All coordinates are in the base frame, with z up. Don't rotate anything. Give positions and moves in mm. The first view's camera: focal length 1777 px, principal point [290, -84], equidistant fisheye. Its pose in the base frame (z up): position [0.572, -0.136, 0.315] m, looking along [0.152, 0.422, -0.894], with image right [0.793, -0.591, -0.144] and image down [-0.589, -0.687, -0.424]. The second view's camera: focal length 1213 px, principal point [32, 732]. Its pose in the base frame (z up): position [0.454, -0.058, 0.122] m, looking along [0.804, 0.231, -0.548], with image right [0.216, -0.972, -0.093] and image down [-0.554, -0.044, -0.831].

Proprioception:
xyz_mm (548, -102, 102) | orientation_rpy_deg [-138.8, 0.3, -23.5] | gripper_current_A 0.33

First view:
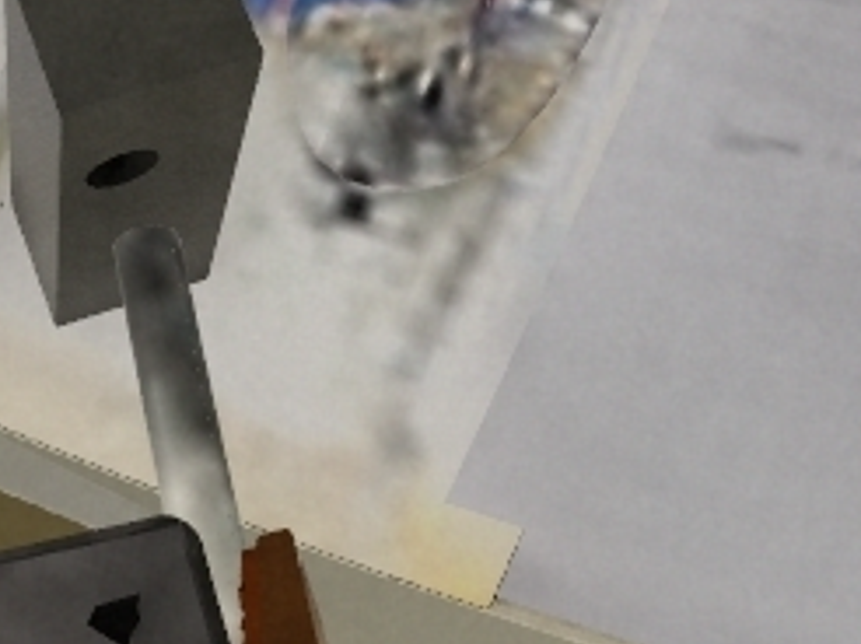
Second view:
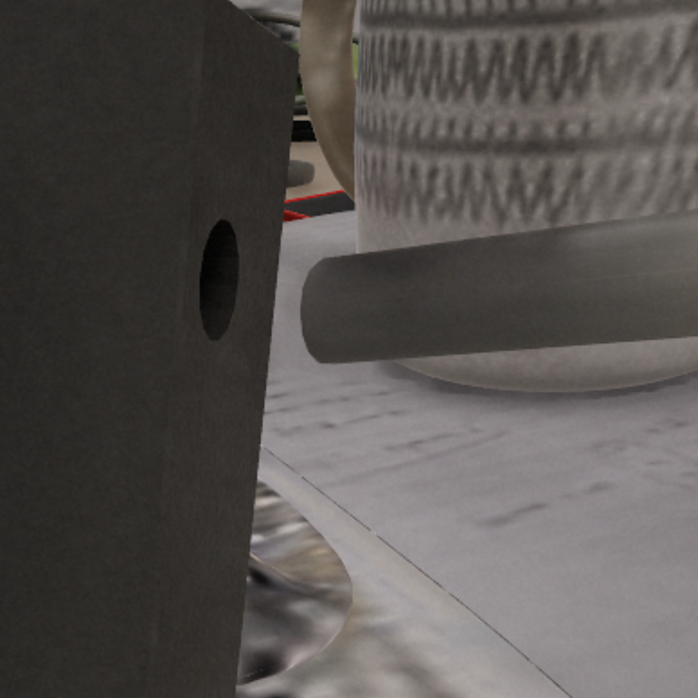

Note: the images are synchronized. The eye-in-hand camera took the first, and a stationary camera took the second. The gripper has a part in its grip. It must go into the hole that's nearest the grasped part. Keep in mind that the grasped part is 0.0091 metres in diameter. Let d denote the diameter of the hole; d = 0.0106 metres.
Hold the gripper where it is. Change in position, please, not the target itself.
(0, 0, 0)

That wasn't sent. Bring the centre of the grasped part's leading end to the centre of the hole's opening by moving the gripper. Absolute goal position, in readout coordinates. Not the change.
(551, -93, 104)
